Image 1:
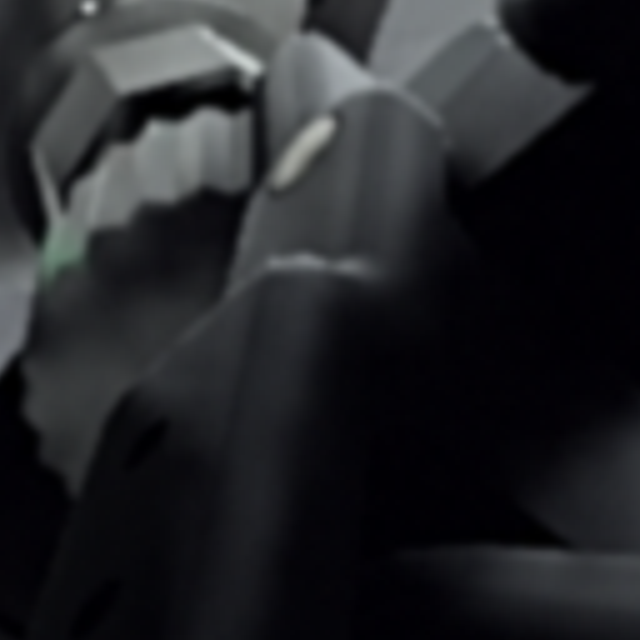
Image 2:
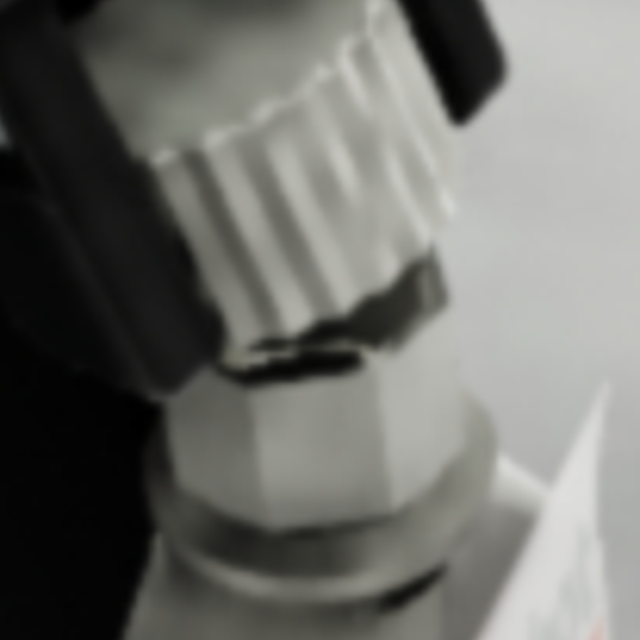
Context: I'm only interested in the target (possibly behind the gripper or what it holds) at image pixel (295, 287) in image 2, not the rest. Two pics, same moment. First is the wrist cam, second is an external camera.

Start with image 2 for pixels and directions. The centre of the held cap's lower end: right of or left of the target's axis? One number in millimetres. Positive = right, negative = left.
-0.7
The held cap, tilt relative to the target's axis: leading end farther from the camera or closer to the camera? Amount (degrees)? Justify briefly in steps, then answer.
If it were straight, the held cap would be seen about 55° from end-on
It's seen about 58° from end-on
Its tail end leans 58 - 55 = 3° farther from the camera, so its leading end points closer to the camera
Answer: Closer, 3°
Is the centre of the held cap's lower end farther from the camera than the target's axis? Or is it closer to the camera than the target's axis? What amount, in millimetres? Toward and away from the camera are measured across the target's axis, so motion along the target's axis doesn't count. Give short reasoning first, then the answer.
Image 2: leading end at (277, 222), target at (295, 287)
Image 1: leading end at (234, 292), target at (208, 212)
Let g be the gap along the axis, d the offset away from image 2's camera, and s the offset to the right in image 2
s ≈ -0.7 mm
In image 2 it looks 5.5 mm out along the axis: 0.8 g + 0.6 d = 5.5
In image 1 it looks 6.9 mm out along the axis: 0.41 g - 0.83 d + 0.38 s = 6.9
Solving: g = 9.7 mm, d = -3.8 mm
Answer: Closer, 3.8 mm
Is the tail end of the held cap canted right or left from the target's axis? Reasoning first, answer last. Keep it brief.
Leading end at (277, 222)
10 mm back along its center line: (233, 127)
If it were straight, that would be at (263, 122)
The difference has a component of 30.9 px left
At about 12.2 px/mm, that's 30.9 / 12.2 = 2.5 mm
Its tail end leans asin(2.5 / 10) = 14° that way, so its leading end points right
Answer: Left
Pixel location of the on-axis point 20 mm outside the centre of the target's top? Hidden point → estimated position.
(268, 94)
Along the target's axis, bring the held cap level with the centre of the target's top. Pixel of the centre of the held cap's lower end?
(290, 315)
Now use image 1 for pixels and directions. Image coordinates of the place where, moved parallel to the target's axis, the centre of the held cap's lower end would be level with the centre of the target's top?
(206, 252)
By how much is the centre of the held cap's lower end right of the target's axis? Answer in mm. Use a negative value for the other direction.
-0.1
